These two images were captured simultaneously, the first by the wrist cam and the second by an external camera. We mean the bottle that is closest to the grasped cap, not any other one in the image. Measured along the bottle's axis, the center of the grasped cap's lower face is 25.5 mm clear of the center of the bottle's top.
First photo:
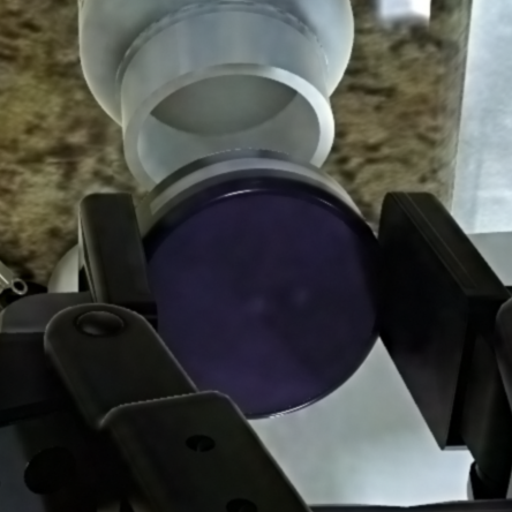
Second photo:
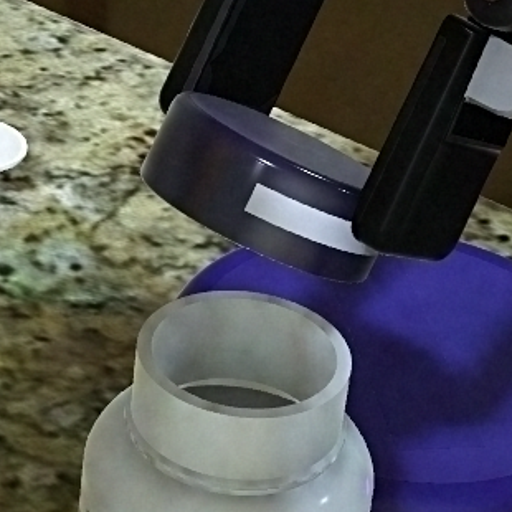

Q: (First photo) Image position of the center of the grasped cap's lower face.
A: (242, 267)
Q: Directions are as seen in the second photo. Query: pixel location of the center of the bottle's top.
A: (244, 351)
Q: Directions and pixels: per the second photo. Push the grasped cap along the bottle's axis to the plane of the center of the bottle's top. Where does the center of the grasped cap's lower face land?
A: (236, 355)
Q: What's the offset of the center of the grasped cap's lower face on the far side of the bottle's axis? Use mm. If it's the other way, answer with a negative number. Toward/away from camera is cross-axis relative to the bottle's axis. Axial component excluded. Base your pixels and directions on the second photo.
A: -1
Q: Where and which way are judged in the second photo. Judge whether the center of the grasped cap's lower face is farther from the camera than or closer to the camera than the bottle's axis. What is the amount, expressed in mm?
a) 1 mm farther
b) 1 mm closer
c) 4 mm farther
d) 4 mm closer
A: b
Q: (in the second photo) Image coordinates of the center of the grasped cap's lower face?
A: (252, 225)
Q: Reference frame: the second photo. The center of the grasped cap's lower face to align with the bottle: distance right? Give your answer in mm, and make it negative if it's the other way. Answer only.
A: +1
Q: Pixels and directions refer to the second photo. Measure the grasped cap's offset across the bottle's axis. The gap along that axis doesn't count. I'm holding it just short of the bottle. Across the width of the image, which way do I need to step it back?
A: To the right.
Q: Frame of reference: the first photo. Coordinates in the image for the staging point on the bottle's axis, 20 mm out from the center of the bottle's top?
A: (240, 232)
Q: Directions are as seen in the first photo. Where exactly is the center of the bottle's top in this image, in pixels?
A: (228, 142)
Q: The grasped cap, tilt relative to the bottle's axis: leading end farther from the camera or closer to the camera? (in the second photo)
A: closer
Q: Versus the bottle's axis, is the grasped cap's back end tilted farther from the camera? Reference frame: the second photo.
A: yes
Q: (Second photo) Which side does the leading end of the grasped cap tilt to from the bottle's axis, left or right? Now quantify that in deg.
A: 18 degrees left
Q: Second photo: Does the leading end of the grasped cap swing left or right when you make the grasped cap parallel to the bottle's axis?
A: right
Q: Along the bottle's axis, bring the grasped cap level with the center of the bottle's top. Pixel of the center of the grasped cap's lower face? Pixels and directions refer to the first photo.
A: (227, 150)
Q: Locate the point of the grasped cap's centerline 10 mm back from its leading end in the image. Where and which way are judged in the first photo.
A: (252, 294)
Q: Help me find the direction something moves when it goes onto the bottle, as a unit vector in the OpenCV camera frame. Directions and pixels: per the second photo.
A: [-0.13, 0.85, 0.51]
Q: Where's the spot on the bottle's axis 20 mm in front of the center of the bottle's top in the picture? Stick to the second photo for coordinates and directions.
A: (257, 250)
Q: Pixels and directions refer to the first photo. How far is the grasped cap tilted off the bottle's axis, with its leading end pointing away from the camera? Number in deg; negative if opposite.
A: +27
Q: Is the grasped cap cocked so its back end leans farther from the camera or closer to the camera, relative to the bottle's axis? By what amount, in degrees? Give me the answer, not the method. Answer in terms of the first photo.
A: 27 degrees closer
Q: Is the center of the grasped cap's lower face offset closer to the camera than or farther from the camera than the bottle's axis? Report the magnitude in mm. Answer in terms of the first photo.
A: 2 mm farther
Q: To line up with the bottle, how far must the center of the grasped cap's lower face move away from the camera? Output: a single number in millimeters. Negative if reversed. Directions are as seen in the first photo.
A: -2
